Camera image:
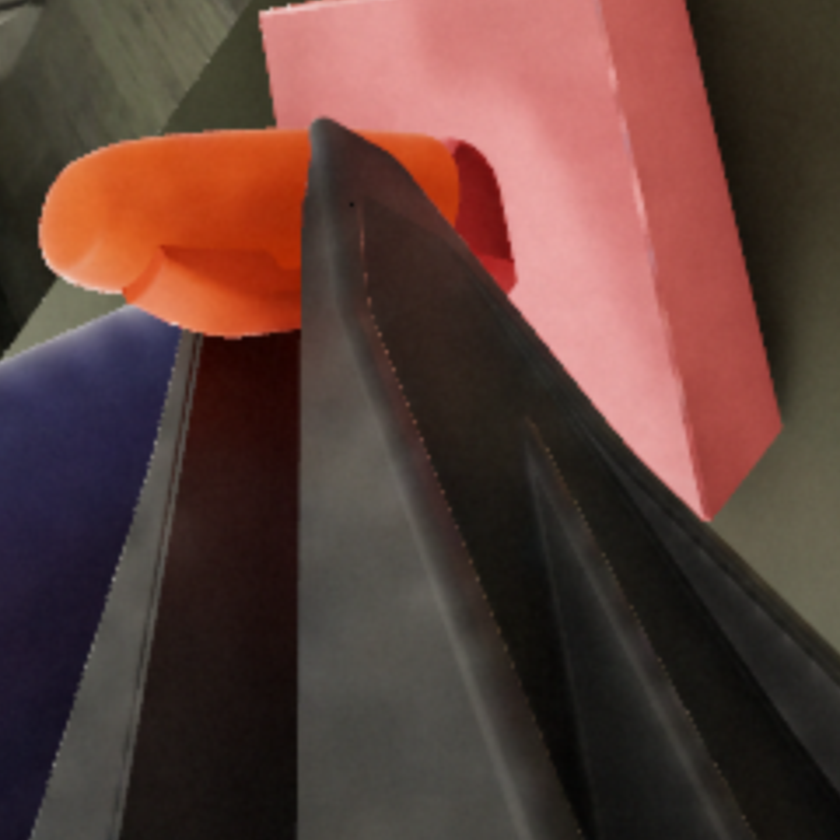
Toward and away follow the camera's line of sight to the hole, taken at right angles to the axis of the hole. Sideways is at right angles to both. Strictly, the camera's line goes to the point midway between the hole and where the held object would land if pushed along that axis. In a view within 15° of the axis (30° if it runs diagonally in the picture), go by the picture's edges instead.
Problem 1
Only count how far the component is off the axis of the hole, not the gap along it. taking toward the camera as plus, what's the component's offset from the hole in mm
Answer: +6.9 mm

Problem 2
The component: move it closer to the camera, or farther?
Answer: Farther

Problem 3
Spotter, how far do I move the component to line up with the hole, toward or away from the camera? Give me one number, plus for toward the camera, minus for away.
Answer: -6.9 mm

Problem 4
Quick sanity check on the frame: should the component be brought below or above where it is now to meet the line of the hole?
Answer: Below

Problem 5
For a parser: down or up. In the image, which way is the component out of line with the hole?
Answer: up

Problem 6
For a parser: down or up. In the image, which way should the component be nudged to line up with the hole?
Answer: down

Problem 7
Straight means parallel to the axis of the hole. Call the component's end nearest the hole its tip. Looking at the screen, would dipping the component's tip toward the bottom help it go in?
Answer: No
